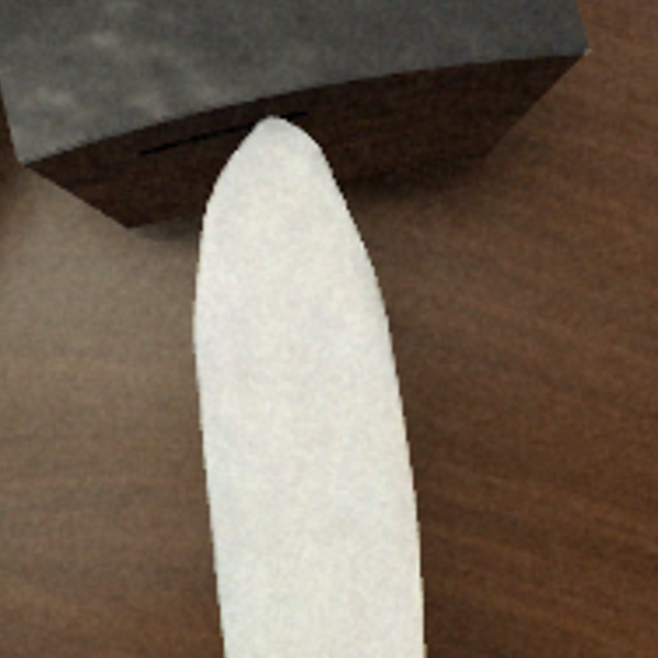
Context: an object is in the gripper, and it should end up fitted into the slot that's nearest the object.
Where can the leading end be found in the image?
(274, 118)
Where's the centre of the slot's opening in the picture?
(221, 132)
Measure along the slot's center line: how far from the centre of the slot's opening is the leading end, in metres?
0.002 m
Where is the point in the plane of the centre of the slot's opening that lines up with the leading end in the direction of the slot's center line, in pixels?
(269, 101)
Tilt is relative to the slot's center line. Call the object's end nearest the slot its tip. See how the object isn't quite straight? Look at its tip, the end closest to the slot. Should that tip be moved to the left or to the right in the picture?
Left
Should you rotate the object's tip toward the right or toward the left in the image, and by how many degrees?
Toward the left, 9°
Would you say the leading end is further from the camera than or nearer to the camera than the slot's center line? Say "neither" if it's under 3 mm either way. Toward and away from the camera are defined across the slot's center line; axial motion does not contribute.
nearer
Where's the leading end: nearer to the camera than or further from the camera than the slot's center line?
nearer
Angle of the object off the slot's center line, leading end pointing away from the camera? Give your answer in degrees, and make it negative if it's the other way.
1
